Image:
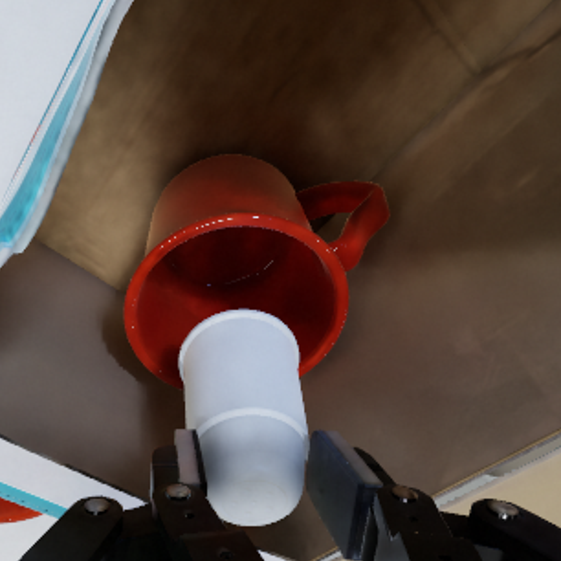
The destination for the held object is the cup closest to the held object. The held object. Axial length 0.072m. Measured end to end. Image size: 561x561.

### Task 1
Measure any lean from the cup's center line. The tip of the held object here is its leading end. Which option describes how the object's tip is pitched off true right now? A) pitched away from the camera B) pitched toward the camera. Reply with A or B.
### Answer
A
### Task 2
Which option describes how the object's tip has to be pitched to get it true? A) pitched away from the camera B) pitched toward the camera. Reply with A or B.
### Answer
B
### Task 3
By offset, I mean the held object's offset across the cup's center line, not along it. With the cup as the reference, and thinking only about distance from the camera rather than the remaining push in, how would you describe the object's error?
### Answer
Further from the camera than the target
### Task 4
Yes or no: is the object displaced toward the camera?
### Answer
No
